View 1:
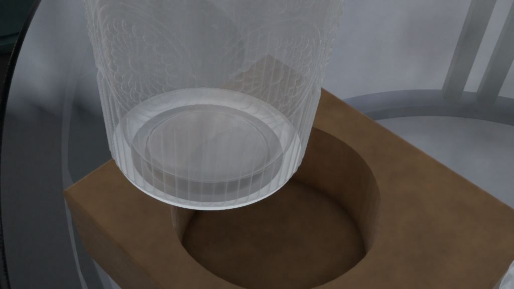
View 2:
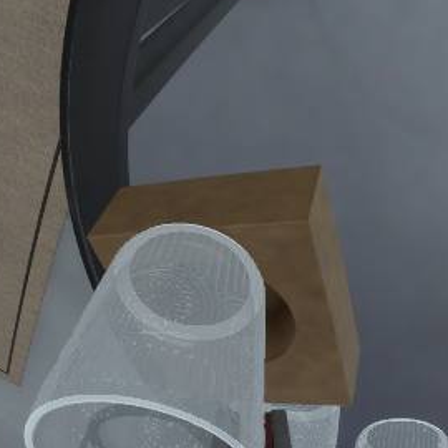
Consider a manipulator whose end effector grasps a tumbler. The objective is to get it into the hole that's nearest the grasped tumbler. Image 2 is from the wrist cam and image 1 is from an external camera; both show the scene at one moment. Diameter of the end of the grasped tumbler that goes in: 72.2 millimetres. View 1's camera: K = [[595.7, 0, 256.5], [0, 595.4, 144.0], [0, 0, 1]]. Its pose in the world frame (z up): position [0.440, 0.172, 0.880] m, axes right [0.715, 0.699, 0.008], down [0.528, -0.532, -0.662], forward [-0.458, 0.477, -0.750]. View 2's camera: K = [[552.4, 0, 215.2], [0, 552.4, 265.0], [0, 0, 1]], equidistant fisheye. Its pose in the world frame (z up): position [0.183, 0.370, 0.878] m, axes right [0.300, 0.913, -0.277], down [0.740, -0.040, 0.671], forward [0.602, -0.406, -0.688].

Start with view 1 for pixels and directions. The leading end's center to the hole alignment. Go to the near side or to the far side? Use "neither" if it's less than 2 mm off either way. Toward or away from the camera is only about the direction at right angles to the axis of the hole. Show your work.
View 1: leading end at (207, 148), hole at (276, 196)
View 2: leading end at (188, 281), hole at (220, 318)
Let g be the gap along the axis, d the offset away from view 1's camera, and s the offset to the right in view 1
s ≈ -23.7 mm
In view 1 it looks 15.6 mm out along the axis: 0.59 g + 0.8 d + 0.08 s = 15.6
In view 2 it looks -10.5 mm out along the axis: 0.78 g - 0.61 d + 0.14 s = -10.5
Solving: g = 5.0 mm, d = 18.2 mm
So: Near side
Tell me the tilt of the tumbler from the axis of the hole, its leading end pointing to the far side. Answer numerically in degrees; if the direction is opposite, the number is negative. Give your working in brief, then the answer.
If it were straight, the tumbler would be seen about 41° from end-on
It's seen about 50° from end-on
Its rear end leans 50 - 41 = 9° to the far side, so its leading end points to the near side
So: -9
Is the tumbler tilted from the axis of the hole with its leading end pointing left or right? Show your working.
Leading end at (207, 148)
50 mm back along its center line: (214, 23)
If it were straight, that would be at (198, 37)
The difference has a component of 14.6 px right
At about 3.34 px/mm, that's 14.6 / 3.34 = 4.4 mm
Its rear end leans asin(4.4 / 50) = 5° that way, so its leading end points left
So: Left
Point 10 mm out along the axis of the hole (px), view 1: (277, 178)
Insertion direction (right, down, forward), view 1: [-0.01, 0.66, 0.75]
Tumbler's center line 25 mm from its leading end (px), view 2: (178, 320)
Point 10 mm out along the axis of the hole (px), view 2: (215, 334)
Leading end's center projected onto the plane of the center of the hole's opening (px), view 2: (192, 274)
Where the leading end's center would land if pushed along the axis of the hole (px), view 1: (208, 157)
